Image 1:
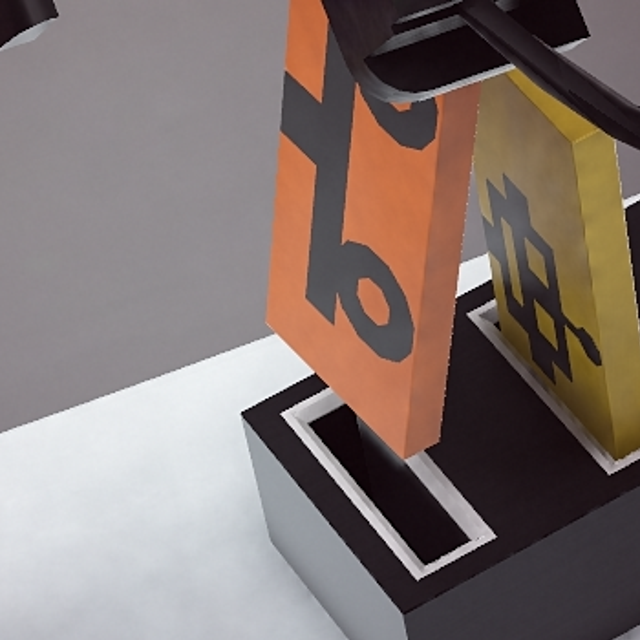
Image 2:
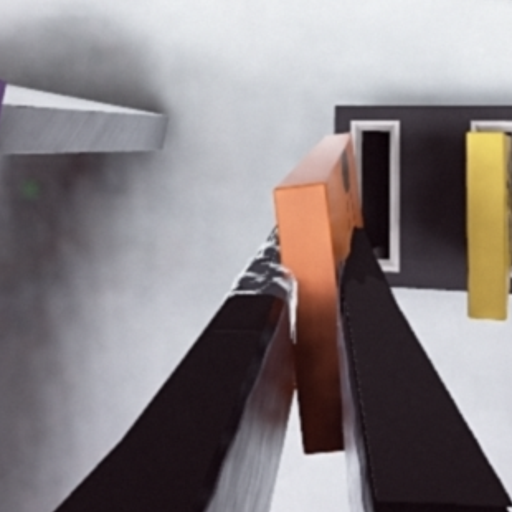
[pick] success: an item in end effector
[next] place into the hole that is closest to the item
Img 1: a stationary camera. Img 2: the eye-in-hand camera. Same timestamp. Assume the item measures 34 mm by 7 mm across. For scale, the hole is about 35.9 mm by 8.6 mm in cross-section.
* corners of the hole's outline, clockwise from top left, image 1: [296, 414], [354, 384], [480, 534], [420, 567]
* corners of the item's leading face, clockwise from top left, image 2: [324, 135], [351, 132], [368, 268], [340, 271]
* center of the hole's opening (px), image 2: [374, 194]
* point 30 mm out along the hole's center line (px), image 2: [350, 203]
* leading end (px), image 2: [346, 201]
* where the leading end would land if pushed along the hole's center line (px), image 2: [365, 195]

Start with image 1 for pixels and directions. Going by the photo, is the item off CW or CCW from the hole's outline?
It's off 7.3° CCW.
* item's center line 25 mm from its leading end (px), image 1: [362, 263]

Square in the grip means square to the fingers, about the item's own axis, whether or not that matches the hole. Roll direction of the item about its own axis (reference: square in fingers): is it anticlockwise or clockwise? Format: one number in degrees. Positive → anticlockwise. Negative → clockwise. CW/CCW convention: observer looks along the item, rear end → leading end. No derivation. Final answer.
7.9

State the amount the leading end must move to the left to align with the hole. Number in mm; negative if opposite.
-2

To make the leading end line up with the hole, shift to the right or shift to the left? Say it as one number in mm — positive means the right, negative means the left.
2
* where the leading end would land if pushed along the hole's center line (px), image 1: [372, 483]

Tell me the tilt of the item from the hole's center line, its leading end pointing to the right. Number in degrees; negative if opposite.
-11.7

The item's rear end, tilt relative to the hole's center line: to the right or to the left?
right
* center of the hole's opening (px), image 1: [386, 473]
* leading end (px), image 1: [351, 382]
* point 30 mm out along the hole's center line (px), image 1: [359, 342]
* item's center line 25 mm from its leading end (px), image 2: [341, 220]

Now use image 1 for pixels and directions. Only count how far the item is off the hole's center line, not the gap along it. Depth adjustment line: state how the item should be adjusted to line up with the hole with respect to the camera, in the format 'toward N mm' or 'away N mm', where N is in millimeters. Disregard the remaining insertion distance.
away 1 mm

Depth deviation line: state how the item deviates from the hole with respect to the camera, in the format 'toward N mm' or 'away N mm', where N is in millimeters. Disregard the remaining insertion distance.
toward 1 mm

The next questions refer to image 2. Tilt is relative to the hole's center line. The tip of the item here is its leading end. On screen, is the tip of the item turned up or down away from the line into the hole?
up

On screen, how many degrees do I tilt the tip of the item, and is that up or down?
4.6°, down
